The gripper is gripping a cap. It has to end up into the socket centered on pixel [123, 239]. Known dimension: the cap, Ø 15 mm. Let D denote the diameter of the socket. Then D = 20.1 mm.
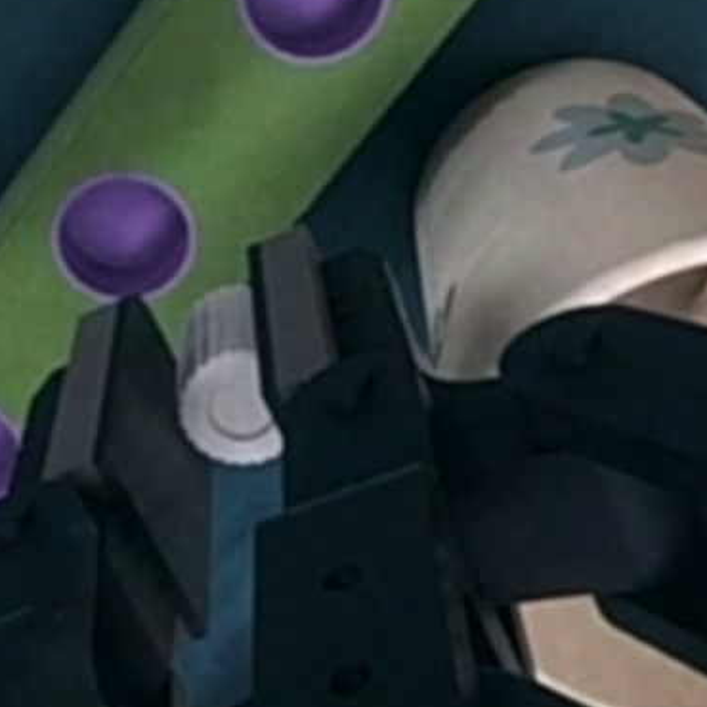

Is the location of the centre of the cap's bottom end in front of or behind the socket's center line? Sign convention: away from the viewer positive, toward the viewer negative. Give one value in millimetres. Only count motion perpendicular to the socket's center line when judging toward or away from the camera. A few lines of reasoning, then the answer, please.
Leading end at (240, 340), socket at (123, 239)
Gap along the axis ≈ 47.4 mm
Pushed straight in, it lands at (227, 189)
Its miss has a component of 50.1 px toward the viewer
Scale that way ≈ 6.03 px/mm
Offset = 50.1 / 6.03 = 8.3 mm
So: -8.3
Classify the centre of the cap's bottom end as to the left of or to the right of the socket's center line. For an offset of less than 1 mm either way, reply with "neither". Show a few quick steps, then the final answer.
Leading end at (240, 340), socket at (123, 239)
Gap along the axis ≈ 47.4 mm
Pushed straight in, it lands at (227, 189)
Its miss has a component of 103.9 px to the right
Scale that way ≈ 6.59 px/mm
Offset = 103.9 / 6.59 = 15.8 mm
So: right
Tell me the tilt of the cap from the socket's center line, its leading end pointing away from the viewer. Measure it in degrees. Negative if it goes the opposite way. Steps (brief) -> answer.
If it were straight, the cap would be seen about 29° from end-on
It's seen about 25° from end-on
Its rear end leans 29 - 25 = 4° toward the viewer, so its leading end points away from the viewer
So: 4
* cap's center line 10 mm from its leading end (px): (241, 377)
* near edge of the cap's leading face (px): (242, 282)
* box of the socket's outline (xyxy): [57, 177, 189, 298]
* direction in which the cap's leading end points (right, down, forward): [-0.01, -0.35, 0.94]
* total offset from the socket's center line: 17.8 mm
